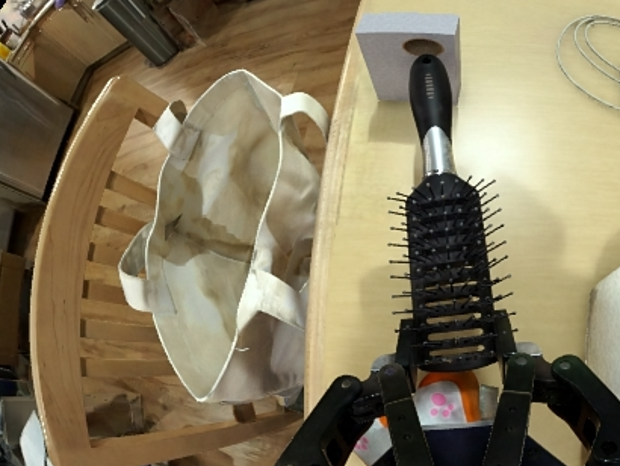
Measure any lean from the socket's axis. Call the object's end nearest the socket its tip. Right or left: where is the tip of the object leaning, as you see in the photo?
left

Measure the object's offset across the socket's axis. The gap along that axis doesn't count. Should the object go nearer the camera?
Yes

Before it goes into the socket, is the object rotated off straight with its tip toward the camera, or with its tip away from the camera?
It's rotated with its tip away from the camera.

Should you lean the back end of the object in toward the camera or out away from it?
away

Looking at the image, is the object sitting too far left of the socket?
No

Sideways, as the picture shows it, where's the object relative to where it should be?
Too far right
